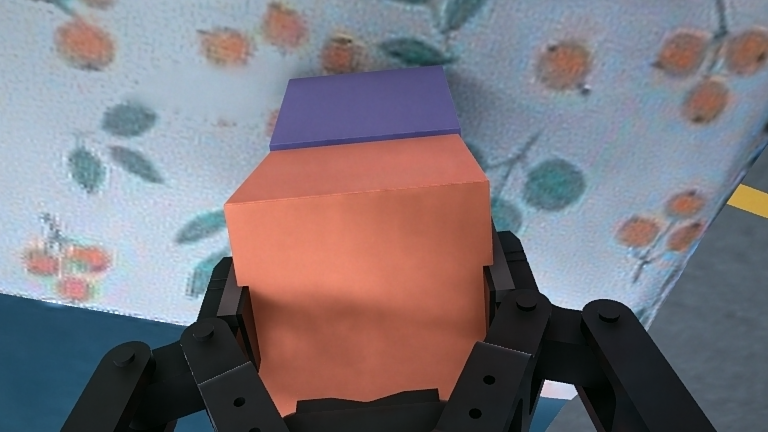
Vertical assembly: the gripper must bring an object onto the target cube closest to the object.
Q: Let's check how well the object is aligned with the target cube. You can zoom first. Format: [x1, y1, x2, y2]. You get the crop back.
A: [200, 42, 590, 432]
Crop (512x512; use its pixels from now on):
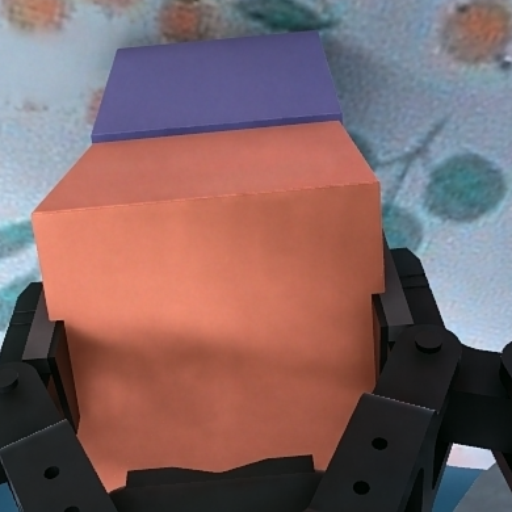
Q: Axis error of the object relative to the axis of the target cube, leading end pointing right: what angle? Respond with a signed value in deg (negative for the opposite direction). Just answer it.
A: 1
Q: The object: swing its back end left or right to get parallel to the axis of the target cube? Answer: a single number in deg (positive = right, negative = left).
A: 1
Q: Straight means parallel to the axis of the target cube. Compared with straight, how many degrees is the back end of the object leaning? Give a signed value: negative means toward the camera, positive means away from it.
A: -15°
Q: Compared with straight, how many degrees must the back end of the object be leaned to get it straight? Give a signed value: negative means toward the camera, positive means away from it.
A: +15°
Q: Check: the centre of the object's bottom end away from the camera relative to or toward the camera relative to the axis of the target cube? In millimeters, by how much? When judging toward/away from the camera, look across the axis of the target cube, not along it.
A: Away, 0.1 mm
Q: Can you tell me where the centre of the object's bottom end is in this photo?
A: (227, 249)
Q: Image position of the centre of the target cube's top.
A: (227, 230)
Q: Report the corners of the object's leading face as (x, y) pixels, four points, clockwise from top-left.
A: (91, 143), (339, 119), (353, 347), (125, 367)
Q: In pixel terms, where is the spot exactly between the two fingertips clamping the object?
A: (220, 276)
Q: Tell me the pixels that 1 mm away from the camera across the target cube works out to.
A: 2.8
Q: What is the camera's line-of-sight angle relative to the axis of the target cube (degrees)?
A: 33°
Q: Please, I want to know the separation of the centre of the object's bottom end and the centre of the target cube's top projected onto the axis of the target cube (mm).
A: 10.1 mm
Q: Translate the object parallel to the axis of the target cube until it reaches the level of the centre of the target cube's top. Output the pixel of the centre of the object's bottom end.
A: (227, 230)
